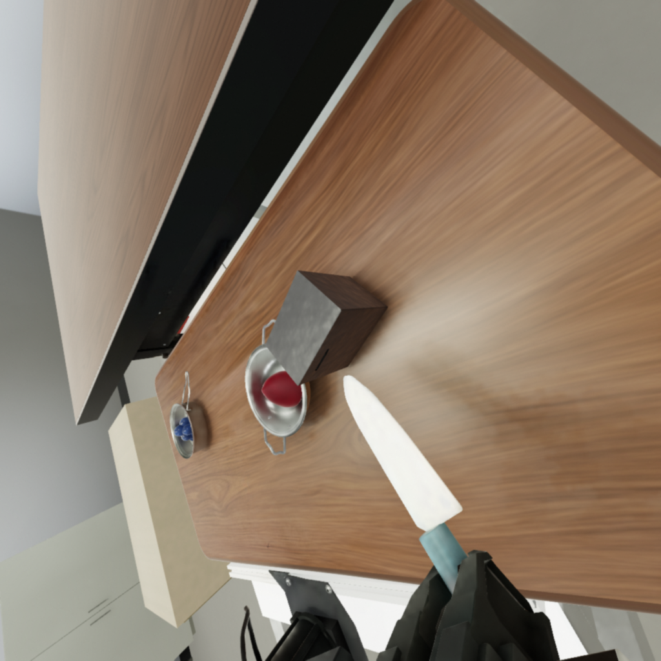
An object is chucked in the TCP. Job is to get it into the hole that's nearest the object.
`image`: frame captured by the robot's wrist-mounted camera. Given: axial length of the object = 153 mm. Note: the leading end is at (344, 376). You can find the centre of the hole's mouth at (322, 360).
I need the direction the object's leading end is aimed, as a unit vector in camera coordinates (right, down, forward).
[-0.44, -0.63, 0.63]

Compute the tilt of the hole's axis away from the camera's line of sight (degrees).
68

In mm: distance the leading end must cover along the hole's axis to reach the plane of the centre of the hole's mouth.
25.3 mm

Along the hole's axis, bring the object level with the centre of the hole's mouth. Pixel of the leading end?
(320, 350)

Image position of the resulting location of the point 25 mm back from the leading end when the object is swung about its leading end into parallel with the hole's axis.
(372, 406)

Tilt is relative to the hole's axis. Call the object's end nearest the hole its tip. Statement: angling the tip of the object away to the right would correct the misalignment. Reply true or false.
false

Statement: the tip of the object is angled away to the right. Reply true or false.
true

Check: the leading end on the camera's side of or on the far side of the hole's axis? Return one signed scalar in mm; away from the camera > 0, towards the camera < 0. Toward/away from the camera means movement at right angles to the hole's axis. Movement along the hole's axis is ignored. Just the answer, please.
-15.4

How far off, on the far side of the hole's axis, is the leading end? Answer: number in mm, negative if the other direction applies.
-15.4

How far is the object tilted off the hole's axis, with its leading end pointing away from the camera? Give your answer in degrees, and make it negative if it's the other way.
13

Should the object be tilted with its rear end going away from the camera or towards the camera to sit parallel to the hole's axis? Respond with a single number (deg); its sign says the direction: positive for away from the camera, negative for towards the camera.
13

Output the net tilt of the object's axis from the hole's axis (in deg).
16
